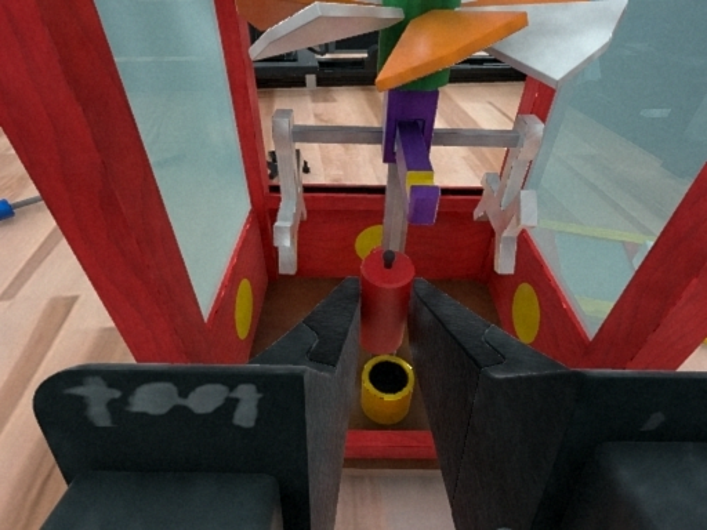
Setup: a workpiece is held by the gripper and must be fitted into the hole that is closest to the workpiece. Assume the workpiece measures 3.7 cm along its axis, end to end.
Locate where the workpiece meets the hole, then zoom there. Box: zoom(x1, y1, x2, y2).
zoom(230, 230, 520, 520)
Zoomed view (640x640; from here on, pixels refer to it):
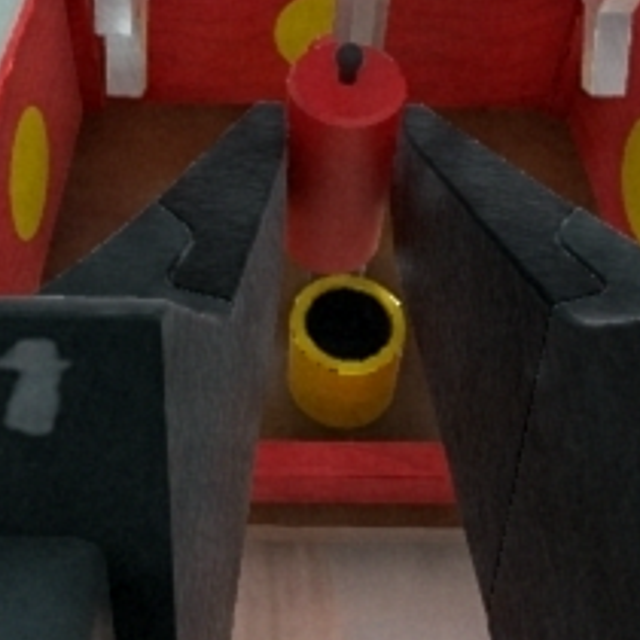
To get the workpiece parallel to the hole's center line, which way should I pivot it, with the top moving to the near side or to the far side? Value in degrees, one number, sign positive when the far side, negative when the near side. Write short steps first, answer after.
If it were straight, the workpiece would be seen about 39° from end-on
It's seen about 35° from end-on
Its top leans 39 - 35 = 4° to the near side, so its lower end points to the far side
So: 4
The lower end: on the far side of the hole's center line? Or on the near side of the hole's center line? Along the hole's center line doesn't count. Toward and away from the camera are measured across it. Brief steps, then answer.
Lower end at (329, 235), hole at (348, 321)
Gap along the axis ≈ 32.3 mm
Pushed straight in, it lands at (318, 358)
Its miss has a component of 40.9 px to the near side
Scale that way ≈ 5.11 px/mm
Offset = 40.9 / 5.11 = 8.0 mm
So: Near side
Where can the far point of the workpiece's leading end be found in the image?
(334, 196)
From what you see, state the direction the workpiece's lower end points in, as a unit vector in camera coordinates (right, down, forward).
[-0.02, 0.71, 0.71]
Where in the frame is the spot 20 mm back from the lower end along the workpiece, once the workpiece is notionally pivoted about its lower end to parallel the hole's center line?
(338, 135)
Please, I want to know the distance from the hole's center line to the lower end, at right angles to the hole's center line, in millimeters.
9.1 mm
